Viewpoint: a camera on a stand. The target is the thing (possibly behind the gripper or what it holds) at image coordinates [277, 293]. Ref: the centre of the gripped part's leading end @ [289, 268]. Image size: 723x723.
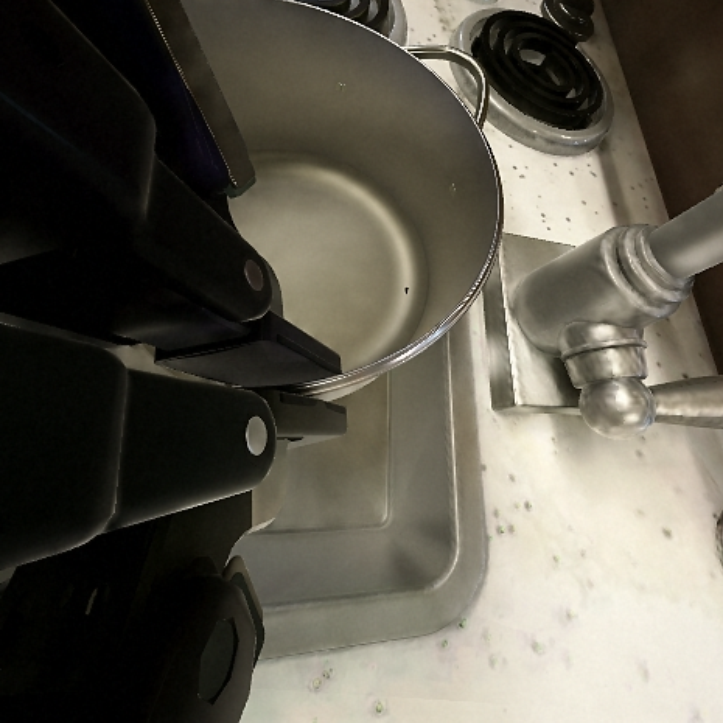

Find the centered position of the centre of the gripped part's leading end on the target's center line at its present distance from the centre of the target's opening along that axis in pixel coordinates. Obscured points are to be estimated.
[276, 283]
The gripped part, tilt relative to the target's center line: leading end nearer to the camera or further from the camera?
nearer
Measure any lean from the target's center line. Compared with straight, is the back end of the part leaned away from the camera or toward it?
Away from the camera
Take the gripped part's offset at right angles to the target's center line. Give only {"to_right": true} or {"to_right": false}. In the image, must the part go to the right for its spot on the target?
{"to_right": false}
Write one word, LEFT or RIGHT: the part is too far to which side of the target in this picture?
RIGHT
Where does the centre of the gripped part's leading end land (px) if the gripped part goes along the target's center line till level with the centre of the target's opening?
[289, 279]
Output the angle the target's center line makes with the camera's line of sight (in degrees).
24 degrees
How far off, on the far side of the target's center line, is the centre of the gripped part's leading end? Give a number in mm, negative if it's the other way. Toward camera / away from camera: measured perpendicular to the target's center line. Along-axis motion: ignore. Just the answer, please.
6.9
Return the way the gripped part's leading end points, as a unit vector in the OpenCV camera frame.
[-0.21, 0.37, 0.91]
